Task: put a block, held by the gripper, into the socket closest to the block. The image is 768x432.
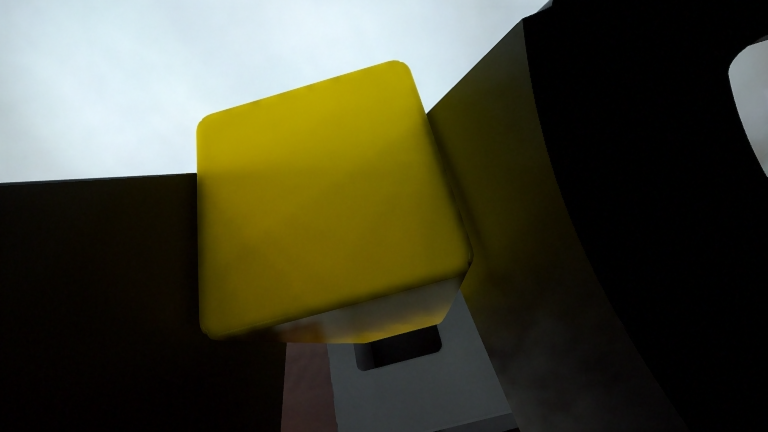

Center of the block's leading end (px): (391, 290)
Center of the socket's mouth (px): (390, 317)
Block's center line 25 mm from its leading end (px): (381, 274)
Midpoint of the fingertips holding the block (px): (340, 173)
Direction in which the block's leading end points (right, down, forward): [0.12, 0.35, 0.93]
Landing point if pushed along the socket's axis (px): (403, 309)
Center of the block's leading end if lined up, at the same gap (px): (376, 299)
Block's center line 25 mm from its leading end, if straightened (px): (374, 262)

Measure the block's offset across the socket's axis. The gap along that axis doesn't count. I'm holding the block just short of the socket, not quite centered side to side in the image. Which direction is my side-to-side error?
Rightward.

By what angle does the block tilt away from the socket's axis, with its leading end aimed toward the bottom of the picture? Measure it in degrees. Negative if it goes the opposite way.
-8

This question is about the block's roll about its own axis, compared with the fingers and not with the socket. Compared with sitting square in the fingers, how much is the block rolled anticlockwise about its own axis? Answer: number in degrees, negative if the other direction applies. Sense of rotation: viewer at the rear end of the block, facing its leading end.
1

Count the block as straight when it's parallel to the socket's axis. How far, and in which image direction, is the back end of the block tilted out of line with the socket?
4° to the right

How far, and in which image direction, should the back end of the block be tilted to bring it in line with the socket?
4° to the left

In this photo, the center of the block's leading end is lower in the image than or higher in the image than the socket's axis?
Higher

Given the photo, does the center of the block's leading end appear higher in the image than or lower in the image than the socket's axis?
Higher

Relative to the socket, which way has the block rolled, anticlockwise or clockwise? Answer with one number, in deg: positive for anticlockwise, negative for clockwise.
0
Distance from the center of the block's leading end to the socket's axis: 6 mm
